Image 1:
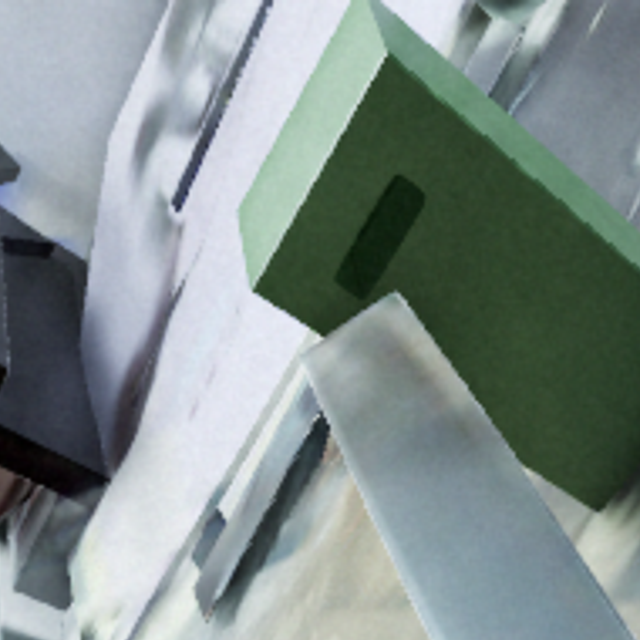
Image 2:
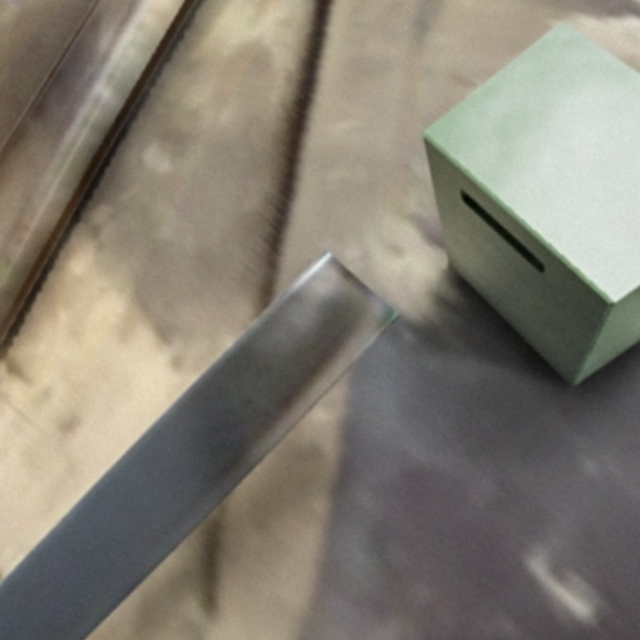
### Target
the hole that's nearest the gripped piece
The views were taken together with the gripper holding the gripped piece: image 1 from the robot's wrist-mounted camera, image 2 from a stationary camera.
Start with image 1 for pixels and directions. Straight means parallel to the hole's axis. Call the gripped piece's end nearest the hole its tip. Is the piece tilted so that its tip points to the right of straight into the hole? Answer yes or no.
no
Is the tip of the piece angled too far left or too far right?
Too far left
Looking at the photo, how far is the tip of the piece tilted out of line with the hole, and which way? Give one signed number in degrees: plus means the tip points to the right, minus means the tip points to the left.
-7°
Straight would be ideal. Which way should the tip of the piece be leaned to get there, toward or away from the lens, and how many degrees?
Toward the lens, 3°
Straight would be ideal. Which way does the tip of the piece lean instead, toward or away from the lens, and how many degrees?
Away from the lens, 3°
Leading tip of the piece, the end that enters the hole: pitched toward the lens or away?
Away
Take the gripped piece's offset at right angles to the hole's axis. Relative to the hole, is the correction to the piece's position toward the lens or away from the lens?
Toward the lens
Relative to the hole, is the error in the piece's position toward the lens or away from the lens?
Away from the lens
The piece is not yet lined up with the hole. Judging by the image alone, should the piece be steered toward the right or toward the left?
Toward the right
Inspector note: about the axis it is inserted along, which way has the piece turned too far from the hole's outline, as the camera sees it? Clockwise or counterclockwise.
clockwise
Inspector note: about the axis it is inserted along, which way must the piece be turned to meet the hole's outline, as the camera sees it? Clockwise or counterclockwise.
counterclockwise
